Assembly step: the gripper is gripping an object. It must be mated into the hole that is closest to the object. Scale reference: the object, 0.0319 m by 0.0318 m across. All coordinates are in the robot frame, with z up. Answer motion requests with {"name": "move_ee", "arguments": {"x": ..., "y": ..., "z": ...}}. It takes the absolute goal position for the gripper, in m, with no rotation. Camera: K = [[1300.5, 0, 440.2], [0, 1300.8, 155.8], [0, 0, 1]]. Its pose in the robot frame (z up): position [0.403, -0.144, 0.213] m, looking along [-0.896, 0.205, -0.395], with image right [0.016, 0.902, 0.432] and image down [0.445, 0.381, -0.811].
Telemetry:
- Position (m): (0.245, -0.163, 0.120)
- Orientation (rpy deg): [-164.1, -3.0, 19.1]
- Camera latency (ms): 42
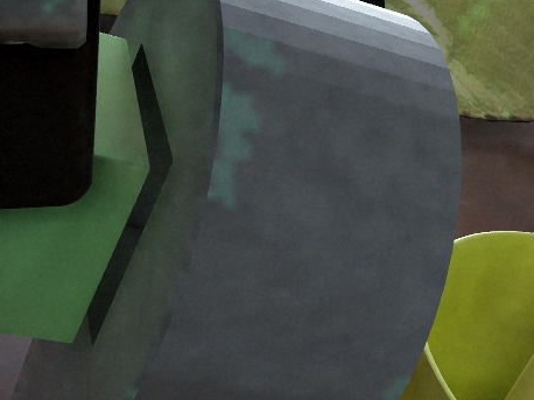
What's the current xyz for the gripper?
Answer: (0.245, -0.163, 0.120)
